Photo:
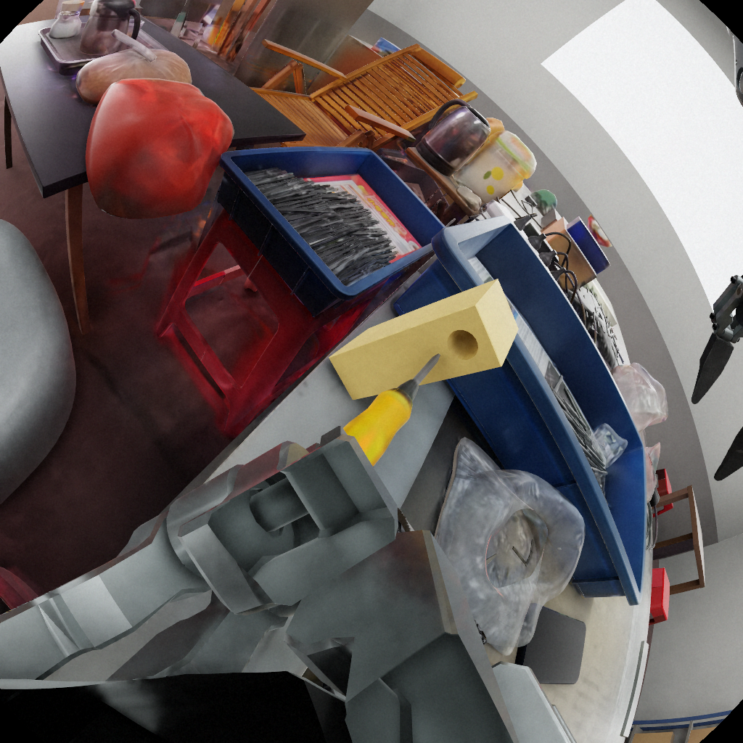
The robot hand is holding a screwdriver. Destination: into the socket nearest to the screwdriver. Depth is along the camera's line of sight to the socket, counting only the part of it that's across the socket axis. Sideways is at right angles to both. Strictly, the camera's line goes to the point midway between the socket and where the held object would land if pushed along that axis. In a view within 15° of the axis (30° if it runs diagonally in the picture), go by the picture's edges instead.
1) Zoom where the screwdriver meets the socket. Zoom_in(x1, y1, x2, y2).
zoom_in(390, 290, 500, 400)
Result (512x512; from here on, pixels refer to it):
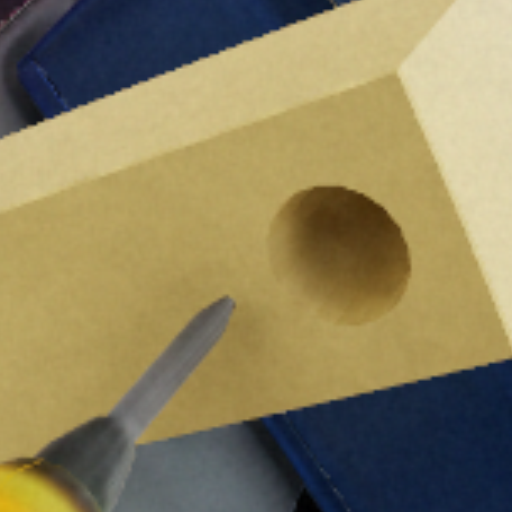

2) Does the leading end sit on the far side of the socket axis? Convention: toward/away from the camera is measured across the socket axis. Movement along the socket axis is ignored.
Yes

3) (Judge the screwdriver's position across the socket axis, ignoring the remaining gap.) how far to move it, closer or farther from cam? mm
closer, 10.0 mm

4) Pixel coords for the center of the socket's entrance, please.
(337, 256)

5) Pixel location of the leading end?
(227, 303)

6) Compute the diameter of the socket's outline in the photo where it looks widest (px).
152

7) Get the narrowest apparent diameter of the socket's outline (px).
129

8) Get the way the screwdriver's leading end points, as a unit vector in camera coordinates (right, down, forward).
[0.53, -0.48, 0.70]

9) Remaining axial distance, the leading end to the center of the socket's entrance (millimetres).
3.4 mm

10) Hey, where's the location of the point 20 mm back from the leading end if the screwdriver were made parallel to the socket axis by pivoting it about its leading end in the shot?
(142, 403)

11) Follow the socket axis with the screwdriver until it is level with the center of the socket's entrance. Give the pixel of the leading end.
(240, 287)

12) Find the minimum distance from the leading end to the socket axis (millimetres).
11.4
